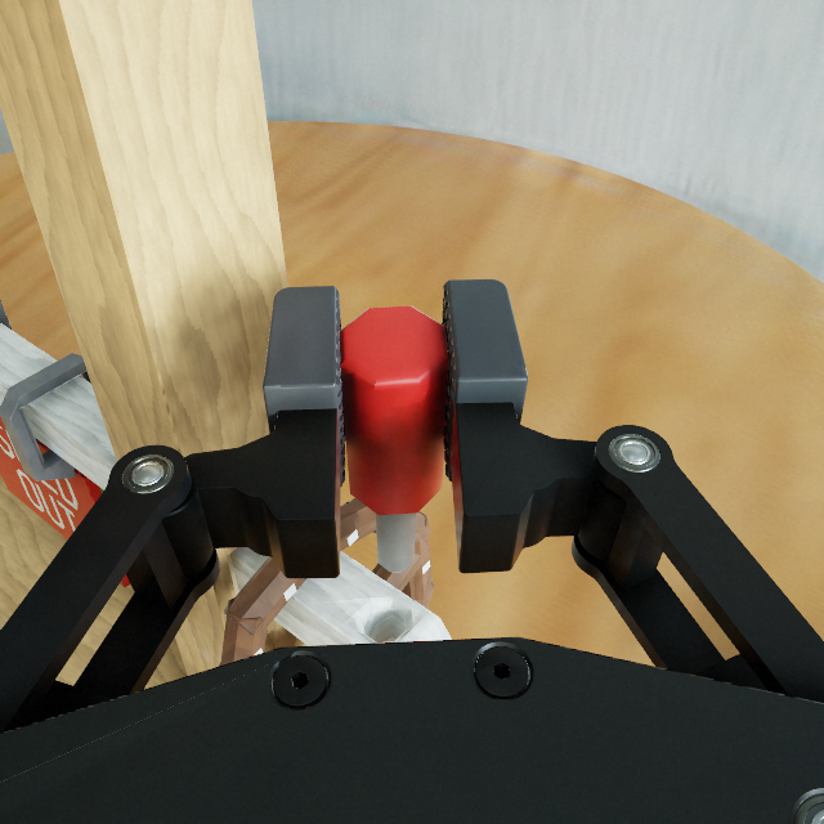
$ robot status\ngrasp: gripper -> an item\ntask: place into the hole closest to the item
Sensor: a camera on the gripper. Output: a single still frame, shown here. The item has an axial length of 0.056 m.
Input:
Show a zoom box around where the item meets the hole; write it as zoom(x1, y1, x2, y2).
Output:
zoom(240, 370, 560, 690)
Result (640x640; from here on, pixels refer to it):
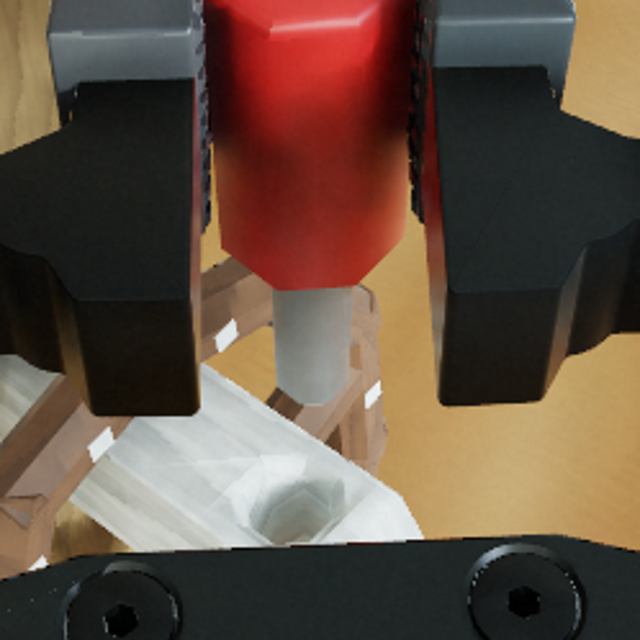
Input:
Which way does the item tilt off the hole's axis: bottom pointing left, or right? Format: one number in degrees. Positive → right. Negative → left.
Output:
-1
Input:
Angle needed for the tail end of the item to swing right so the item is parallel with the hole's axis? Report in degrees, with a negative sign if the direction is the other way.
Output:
-1
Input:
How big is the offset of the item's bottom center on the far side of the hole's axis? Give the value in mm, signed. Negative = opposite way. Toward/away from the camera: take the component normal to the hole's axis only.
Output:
4.9
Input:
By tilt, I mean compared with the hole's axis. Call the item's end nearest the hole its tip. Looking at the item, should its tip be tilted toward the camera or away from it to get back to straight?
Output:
toward
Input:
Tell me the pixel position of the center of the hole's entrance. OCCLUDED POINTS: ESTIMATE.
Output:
(289, 500)
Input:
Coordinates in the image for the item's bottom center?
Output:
(312, 393)
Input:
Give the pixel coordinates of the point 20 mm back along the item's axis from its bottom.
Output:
(310, 267)
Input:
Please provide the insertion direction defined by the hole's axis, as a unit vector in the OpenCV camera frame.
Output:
[0.01, 0.75, 0.66]
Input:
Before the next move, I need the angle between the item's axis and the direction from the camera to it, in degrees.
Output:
28
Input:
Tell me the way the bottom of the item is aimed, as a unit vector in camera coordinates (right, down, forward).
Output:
[-0.01, 0.61, 0.79]
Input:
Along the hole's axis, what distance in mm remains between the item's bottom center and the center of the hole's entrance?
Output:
7.9 mm
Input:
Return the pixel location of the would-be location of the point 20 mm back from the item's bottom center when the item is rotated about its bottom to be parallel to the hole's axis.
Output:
(305, 226)
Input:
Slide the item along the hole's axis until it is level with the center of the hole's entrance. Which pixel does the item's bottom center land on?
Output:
(314, 451)
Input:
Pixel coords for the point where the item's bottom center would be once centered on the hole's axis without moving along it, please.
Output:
(285, 442)
